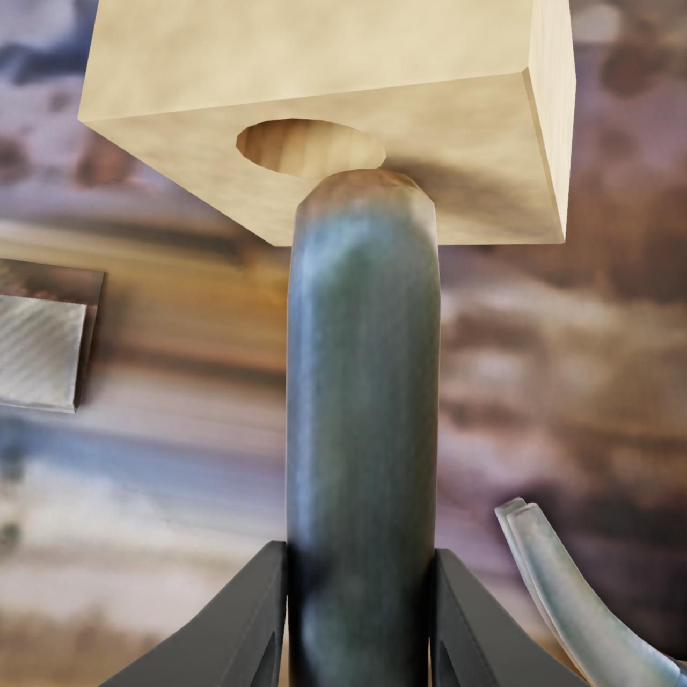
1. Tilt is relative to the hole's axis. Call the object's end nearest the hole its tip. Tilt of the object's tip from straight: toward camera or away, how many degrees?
Away, 2°

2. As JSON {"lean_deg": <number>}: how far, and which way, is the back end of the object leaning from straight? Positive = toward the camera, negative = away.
{"lean_deg": 2}

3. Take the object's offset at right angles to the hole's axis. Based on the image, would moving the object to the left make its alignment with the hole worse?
No

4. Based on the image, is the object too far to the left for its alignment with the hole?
No

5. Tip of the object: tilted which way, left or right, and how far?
5° to the left

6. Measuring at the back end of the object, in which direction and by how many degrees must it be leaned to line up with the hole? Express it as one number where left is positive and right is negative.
+5°

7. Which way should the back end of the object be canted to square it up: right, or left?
It should be canted left.
